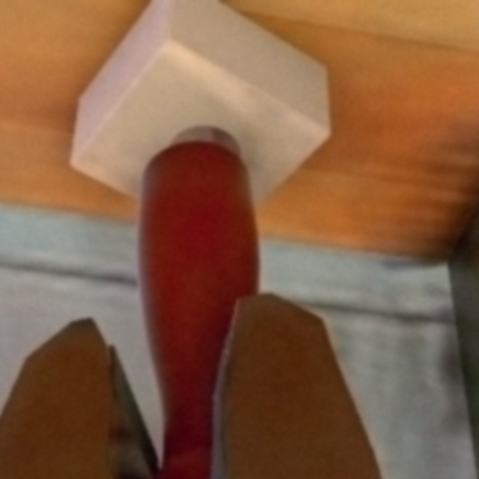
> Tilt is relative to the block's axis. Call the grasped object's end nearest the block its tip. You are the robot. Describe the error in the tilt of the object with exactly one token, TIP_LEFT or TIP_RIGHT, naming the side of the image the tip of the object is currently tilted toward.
TIP_LEFT
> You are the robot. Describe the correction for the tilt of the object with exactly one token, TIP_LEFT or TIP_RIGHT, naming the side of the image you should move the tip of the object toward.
TIP_RIGHT
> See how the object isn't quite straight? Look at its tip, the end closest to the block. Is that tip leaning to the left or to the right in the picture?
Left
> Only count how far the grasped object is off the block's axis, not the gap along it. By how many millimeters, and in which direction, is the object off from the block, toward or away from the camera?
5 mm away from the camera
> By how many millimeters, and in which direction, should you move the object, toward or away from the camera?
5 mm toward the camera
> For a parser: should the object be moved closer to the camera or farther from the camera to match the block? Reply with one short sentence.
It should be moved closer to the camera.
